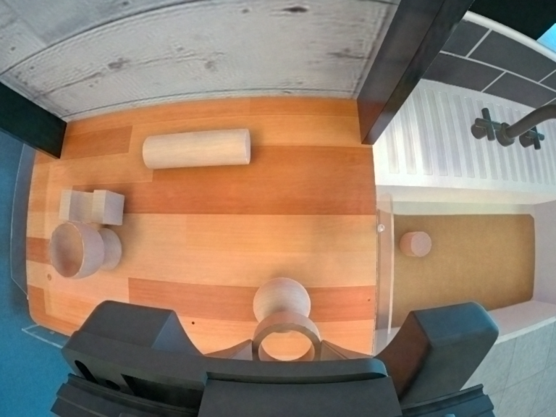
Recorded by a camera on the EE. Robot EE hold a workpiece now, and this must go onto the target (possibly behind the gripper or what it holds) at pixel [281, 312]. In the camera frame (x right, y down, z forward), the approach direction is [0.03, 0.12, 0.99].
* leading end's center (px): [286, 340]
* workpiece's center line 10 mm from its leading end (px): [286, 348]
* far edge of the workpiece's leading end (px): [285, 365]
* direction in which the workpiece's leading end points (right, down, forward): [0.03, -0.05, 1.00]
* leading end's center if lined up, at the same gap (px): [280, 316]
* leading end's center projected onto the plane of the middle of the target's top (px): [286, 335]
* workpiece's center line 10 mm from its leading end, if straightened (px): [286, 346]

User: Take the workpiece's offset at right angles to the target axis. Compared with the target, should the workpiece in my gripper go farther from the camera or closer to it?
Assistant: It should go closer to the camera.

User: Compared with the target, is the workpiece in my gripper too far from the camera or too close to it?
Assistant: It's too far from the camera.
